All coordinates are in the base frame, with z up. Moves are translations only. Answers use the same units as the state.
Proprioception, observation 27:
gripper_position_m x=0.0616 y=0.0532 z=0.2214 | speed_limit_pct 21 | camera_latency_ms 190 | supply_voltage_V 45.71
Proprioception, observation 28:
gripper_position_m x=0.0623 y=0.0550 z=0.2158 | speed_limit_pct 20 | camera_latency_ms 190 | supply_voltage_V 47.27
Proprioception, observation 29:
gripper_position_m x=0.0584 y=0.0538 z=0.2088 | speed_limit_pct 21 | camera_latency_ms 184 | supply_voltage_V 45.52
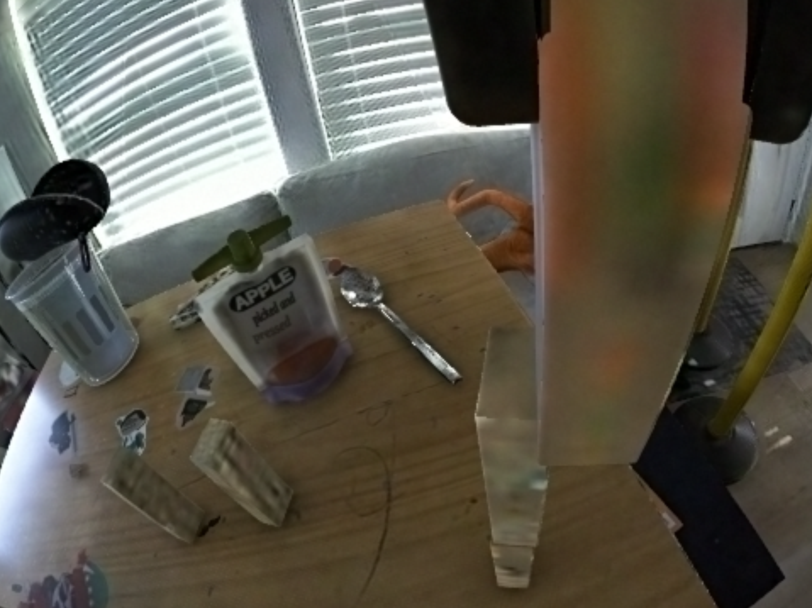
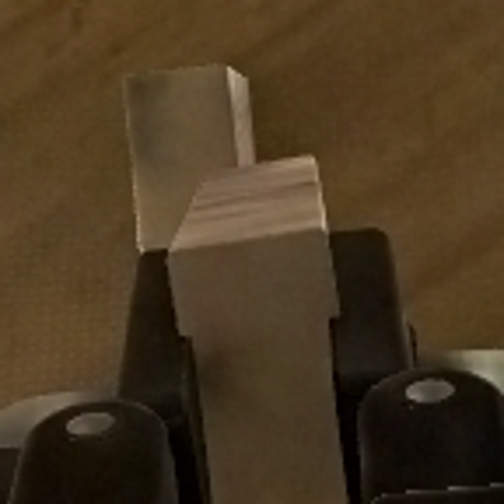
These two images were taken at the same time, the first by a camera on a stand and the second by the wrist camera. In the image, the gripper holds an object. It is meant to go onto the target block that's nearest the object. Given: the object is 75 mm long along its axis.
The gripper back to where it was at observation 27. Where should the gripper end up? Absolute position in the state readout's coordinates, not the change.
x=0.0616 y=0.0532 z=0.2214
